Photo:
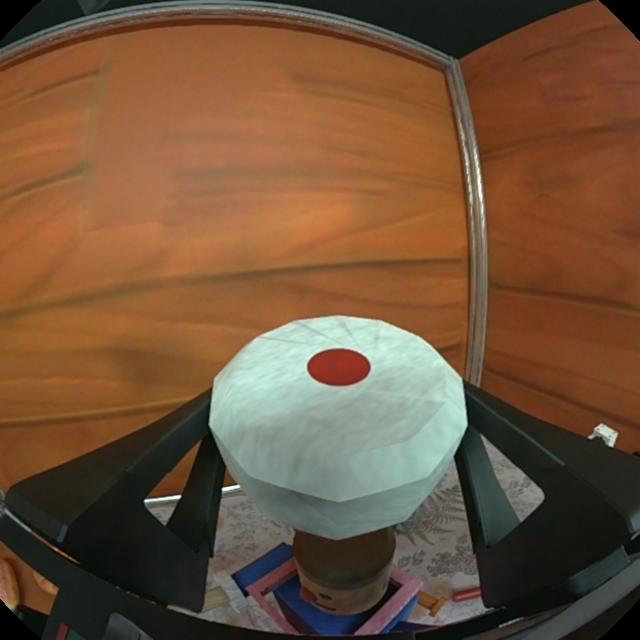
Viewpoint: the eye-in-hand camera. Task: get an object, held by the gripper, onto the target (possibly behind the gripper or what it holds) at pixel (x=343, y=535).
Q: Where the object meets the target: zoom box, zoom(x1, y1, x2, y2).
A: zoom(160, 270, 480, 590)
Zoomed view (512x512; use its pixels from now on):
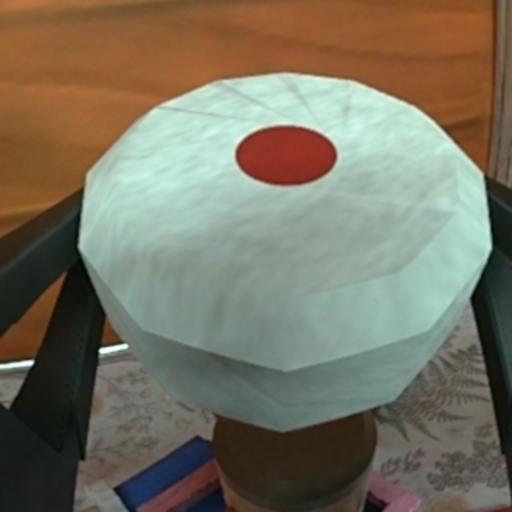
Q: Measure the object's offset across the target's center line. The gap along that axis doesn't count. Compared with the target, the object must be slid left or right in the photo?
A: Right
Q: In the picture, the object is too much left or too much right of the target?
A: Too much left
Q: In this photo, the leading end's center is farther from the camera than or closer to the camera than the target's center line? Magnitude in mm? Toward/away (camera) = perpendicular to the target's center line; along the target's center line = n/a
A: 12.1 mm farther
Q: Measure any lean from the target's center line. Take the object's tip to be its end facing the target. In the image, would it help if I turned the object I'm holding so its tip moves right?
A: Yes
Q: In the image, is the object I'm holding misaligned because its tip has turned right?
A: No
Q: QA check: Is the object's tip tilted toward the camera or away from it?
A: The tip is tilted 15° away from the camera.
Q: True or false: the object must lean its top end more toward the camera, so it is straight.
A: False
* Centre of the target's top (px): [294, 424]
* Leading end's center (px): [282, 334]
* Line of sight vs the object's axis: 31 degrees
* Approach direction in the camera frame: [0.06, 0.98, 0.21]
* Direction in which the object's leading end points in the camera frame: [0.03, 0.89, 0.46]
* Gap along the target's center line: 25.1 mm
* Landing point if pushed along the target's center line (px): [285, 393]
